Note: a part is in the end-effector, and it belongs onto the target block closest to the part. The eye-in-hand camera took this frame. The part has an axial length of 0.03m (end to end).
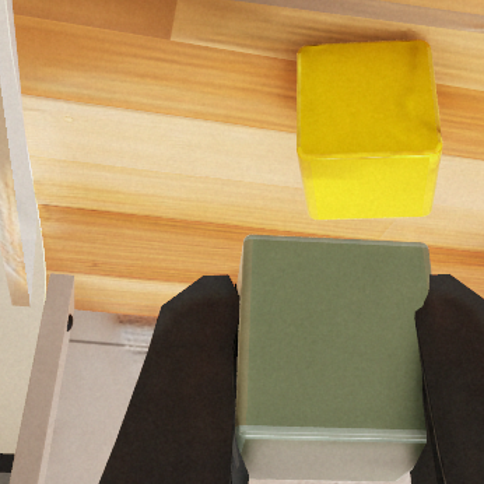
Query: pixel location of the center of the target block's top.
(370, 191)
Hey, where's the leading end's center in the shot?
(323, 273)
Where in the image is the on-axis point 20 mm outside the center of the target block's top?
(375, 281)
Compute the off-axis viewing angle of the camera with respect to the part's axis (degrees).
65.3 degrees
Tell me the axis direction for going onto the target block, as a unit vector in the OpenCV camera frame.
[-0.01, -0.85, 0.53]
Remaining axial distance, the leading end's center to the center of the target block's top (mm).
25 mm
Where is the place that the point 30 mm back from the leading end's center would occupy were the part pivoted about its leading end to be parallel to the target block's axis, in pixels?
(326, 463)
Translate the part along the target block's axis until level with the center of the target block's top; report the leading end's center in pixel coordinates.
(321, 146)
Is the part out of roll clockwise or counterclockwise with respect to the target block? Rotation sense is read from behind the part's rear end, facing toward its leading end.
clockwise
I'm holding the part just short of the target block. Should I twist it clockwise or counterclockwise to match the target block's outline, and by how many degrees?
Counterclockwise, 12.3 degrees.
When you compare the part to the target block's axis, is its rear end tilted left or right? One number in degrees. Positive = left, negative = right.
-0.4
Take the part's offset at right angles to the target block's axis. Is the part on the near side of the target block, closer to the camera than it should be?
Yes
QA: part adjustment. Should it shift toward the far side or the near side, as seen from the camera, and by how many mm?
Far side, 19 mm
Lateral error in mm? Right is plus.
-9 mm
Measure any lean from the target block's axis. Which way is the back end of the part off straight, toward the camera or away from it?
Toward the camera, by 4.0°.
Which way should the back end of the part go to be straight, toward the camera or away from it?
Away from the camera, by 4.0°.
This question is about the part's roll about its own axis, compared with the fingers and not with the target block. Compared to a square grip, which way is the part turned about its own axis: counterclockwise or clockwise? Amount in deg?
clockwise, 8.7 degrees
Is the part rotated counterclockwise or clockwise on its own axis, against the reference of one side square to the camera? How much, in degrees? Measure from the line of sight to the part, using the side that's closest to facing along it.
clockwise, 9.6 degrees
